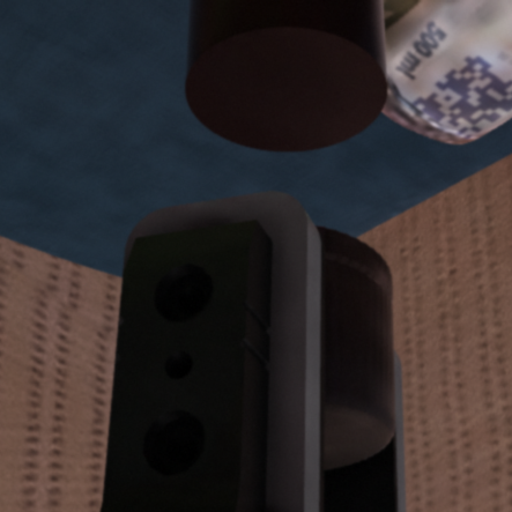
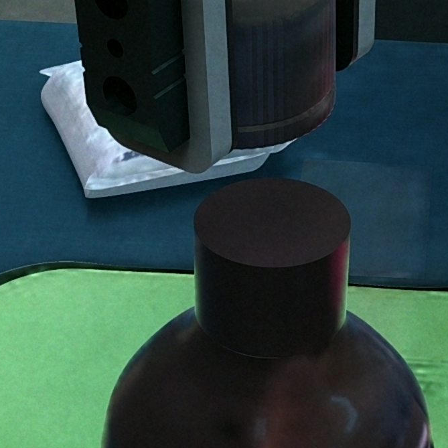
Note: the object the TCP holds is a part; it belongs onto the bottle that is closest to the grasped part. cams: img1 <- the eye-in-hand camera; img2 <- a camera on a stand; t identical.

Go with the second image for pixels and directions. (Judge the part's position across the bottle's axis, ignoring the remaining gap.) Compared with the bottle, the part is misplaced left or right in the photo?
Left
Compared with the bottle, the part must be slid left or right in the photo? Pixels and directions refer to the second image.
Right
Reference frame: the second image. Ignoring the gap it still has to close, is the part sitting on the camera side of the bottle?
Yes
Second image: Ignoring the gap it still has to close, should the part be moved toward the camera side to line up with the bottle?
No
